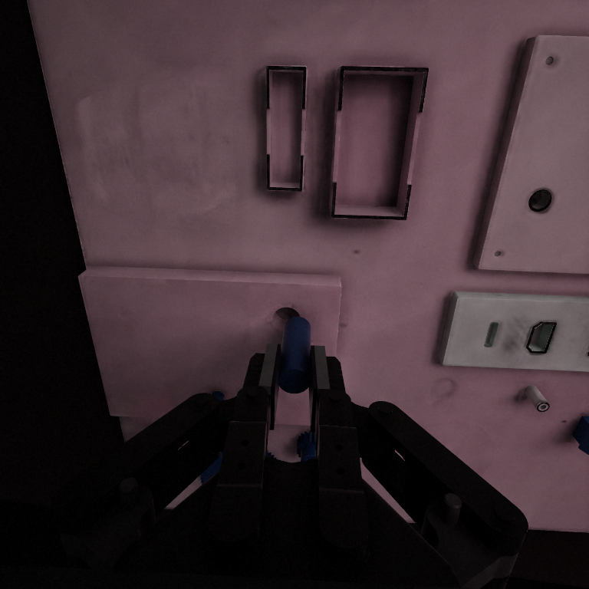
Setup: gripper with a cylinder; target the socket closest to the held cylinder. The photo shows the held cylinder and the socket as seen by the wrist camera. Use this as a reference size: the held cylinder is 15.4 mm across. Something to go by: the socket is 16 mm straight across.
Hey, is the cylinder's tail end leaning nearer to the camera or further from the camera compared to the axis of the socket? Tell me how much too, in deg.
0 degrees

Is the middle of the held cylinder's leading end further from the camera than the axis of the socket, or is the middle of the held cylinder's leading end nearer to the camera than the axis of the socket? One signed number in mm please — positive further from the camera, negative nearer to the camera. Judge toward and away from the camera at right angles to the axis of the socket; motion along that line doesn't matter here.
1.4

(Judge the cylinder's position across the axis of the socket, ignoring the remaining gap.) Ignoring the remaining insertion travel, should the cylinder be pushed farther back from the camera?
No.

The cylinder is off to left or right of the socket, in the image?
Right

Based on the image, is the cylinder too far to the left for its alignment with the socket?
No

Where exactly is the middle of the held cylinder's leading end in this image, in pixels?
(297, 327)

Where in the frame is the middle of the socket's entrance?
(286, 319)

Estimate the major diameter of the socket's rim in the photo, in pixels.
28 px

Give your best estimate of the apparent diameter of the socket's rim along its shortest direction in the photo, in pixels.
24 px

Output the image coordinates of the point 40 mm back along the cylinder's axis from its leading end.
(294, 369)

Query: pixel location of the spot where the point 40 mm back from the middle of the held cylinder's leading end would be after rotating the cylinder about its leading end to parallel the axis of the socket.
(294, 370)

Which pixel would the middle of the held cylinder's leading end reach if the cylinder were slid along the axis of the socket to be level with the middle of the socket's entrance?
(297, 323)
